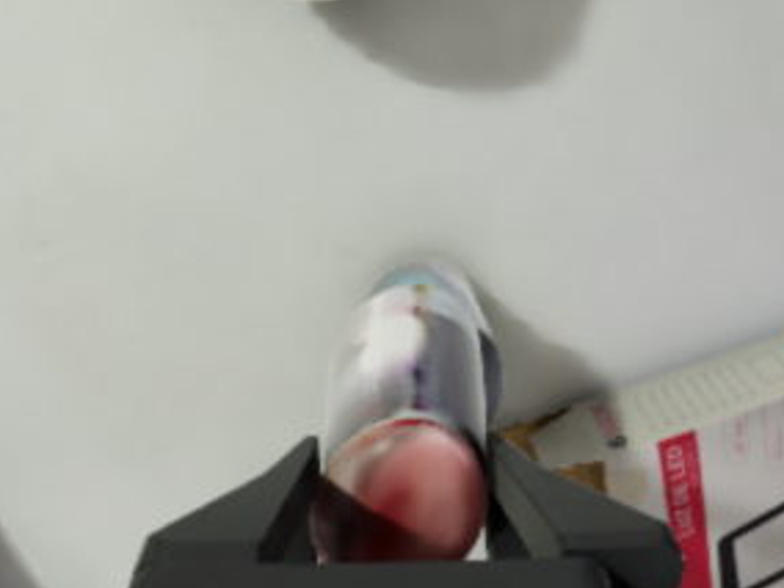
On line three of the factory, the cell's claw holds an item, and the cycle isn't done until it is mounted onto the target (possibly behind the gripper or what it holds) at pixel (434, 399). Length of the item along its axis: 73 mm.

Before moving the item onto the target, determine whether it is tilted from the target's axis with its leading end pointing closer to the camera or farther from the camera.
Farther

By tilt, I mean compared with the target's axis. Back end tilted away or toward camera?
toward

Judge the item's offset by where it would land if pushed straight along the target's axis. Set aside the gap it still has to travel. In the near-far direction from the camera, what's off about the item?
It's too near the camera.

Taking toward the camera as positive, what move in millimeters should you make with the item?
-14.0 mm

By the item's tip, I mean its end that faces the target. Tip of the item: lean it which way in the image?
Left

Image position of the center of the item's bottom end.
[404, 367]

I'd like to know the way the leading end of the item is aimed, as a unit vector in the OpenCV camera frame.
[0.07, -0.46, 0.88]

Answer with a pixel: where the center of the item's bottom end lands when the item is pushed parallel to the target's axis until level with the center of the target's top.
[403, 362]
